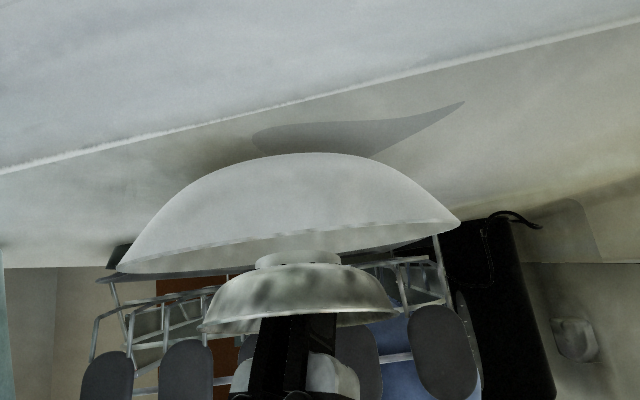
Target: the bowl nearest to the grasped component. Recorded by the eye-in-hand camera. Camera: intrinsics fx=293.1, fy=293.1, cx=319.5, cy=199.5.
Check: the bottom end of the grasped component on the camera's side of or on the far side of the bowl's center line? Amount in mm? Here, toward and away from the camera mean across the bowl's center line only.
Unclear from this view: somewhere between 18 mm to the camera's side and 10 mm to the far side. A closer look or another angle would help.

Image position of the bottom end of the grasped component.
(298, 262)

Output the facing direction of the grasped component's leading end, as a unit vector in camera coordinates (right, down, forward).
[-0.07, -0.89, 0.45]

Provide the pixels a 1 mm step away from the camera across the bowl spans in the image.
0.1

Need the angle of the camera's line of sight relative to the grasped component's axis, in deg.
75

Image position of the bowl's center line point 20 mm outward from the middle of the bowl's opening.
(303, 296)

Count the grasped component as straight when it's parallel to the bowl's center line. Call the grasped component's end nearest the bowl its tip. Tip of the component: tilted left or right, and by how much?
Right by 5°

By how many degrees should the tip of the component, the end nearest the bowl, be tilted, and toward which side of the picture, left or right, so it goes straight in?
5° to the left

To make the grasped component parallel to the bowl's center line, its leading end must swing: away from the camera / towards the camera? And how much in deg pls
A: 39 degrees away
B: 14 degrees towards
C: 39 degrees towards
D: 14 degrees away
B

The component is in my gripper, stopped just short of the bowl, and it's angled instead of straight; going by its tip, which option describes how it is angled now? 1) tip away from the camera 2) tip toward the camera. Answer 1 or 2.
1

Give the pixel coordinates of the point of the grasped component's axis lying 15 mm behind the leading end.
(299, 297)

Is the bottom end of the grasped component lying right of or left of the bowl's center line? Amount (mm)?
0 mm

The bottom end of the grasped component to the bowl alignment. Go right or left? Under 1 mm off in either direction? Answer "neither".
neither

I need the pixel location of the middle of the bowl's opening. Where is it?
(297, 251)

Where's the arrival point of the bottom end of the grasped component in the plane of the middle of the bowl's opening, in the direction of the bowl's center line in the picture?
(297, 251)

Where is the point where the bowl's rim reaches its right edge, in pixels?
(433, 231)

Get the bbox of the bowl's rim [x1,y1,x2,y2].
[125, 220, 449, 272]

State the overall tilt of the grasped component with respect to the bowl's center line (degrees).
14
